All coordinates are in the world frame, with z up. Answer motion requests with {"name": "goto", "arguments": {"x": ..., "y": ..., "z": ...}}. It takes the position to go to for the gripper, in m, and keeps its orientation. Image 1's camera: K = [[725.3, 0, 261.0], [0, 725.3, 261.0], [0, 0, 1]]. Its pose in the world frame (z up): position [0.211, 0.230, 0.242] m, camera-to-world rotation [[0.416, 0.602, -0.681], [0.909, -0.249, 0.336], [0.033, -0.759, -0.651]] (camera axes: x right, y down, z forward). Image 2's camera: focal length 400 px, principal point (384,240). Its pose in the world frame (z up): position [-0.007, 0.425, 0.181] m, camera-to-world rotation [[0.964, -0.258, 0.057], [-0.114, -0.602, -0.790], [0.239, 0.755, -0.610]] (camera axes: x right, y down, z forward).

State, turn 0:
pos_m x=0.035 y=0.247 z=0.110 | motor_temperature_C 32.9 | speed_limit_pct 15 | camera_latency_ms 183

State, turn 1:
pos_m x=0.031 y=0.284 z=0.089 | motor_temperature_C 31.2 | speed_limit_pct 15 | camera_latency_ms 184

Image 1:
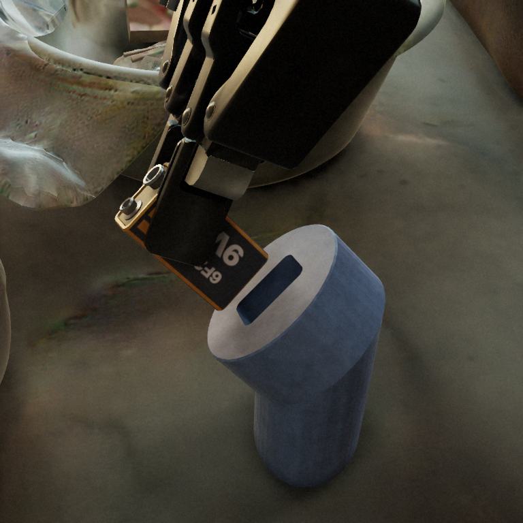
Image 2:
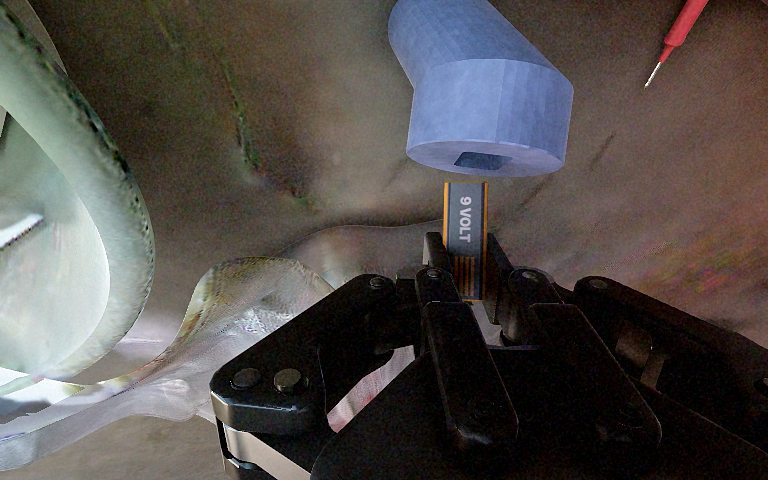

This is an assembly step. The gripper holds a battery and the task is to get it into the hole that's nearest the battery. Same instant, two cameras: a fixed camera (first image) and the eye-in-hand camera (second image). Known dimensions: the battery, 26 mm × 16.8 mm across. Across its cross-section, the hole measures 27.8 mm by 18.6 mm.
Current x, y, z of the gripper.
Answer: x=0.031 y=0.284 z=0.089
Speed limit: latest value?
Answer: 15%
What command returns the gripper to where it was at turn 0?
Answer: {"name": "goto", "arguments": {"x": 0.035, "y": 0.247, "z": 0.110}}
